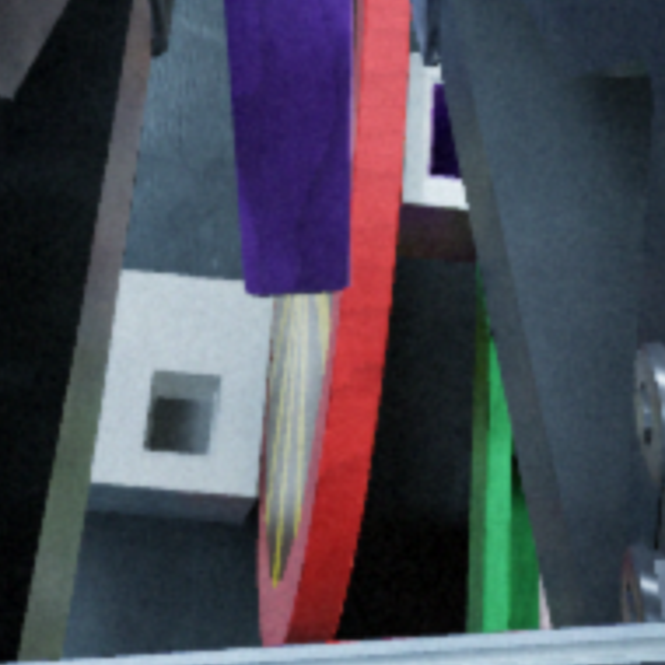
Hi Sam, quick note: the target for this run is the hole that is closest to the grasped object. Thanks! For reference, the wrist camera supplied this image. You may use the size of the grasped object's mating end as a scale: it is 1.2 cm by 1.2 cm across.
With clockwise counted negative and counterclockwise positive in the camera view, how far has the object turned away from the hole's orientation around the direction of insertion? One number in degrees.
+6°

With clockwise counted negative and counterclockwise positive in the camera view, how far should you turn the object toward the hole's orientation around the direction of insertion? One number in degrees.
-6°

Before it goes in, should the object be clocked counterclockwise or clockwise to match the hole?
clockwise

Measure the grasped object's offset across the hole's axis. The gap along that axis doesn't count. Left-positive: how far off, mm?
-6.8 mm

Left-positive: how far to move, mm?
6.8 mm

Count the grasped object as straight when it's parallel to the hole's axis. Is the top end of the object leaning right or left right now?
Left

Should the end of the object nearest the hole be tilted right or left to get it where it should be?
left

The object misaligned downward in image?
Yes

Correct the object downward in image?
No

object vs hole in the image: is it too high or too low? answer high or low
low

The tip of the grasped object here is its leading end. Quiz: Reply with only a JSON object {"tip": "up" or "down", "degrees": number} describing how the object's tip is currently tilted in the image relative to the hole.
{"tip": "down", "degrees": 14}

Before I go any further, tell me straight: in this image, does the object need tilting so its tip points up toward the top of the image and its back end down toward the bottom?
Yes

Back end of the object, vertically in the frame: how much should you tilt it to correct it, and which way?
14°, down
